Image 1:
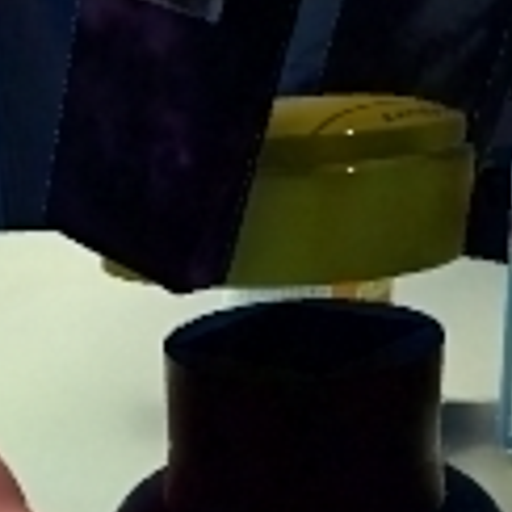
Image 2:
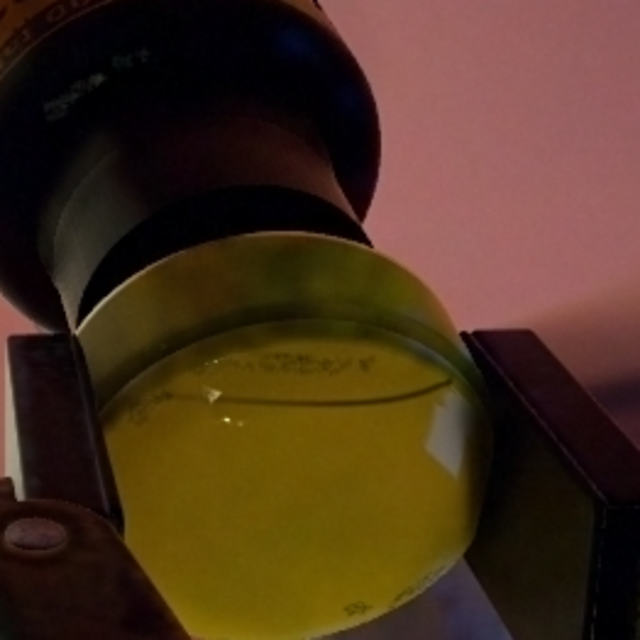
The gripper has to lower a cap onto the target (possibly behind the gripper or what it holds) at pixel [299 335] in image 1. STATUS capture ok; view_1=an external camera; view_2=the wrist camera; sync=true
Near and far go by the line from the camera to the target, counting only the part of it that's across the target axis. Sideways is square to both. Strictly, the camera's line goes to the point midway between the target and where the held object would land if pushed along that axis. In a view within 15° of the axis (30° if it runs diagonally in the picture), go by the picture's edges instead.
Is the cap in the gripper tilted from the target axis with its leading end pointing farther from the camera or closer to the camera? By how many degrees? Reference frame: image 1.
closer, 4.7 deg
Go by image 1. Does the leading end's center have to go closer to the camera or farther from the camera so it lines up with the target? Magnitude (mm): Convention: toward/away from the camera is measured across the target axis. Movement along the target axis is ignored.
closer, 1.4 mm
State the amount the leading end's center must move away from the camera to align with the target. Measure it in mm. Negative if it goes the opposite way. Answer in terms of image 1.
-1.4
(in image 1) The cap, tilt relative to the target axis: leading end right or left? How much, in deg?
left, 1.5 deg
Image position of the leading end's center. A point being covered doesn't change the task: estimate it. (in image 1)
(275, 256)
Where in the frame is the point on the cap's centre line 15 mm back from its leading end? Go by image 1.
(277, 119)
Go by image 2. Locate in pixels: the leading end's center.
(255, 396)
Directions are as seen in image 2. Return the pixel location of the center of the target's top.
(229, 315)
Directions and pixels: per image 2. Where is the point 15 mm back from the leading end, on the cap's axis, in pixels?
(286, 507)
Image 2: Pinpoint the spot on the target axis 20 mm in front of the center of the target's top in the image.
(286, 447)
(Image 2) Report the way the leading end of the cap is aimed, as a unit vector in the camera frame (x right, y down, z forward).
[-0.04, -0.55, 0.83]
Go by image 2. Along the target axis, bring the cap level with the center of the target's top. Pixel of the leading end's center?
(231, 338)
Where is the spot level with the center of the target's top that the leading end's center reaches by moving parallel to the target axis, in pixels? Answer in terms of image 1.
(276, 333)
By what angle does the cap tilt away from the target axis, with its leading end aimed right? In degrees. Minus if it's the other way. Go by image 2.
4.9
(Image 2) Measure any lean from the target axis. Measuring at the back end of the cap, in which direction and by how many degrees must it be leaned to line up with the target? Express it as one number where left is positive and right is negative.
-4.9°
